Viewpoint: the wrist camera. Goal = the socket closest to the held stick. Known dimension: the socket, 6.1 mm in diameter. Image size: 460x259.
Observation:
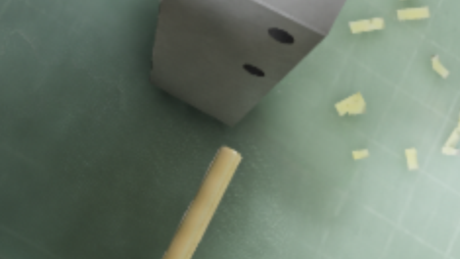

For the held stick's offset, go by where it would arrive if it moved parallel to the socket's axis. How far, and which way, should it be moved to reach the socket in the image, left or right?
2 mm left

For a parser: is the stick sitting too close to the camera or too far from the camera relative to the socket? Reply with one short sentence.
It is too far from the camera.

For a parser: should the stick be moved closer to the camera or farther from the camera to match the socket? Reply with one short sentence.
It should be moved closer to the camera.

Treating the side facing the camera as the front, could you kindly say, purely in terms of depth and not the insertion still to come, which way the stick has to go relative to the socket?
Toward the front
